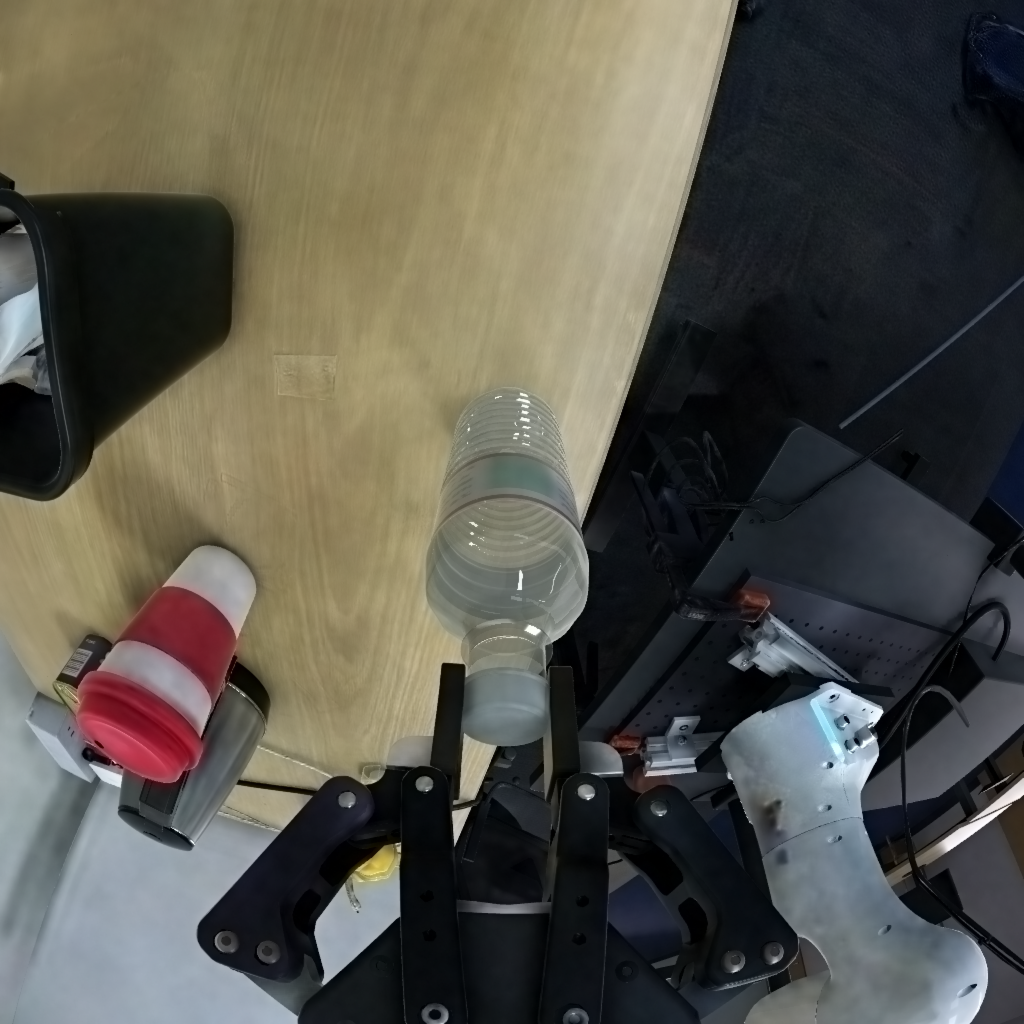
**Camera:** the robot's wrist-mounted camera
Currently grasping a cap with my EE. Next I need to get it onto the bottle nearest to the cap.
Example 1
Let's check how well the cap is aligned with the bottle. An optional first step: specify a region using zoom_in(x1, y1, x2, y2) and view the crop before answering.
zoom_in(450, 610, 610, 770)
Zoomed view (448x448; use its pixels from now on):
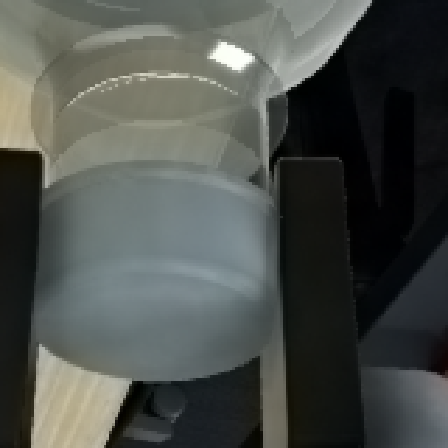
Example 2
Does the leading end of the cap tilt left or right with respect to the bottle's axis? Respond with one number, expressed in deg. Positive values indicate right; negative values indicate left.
1
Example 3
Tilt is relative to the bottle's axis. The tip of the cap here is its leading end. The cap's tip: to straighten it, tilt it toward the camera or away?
Away, by 4°.
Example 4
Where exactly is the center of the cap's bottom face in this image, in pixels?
[155, 233]
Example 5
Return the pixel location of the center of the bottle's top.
[159, 144]
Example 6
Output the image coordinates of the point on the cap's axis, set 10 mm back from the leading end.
[153, 311]
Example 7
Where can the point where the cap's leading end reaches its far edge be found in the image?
[155, 298]
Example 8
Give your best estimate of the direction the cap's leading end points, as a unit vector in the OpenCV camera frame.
[0.01, -0.61, 0.79]
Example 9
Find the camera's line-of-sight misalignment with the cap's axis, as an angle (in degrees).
58°
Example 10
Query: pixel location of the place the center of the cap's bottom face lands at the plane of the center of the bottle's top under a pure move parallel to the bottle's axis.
[156, 142]
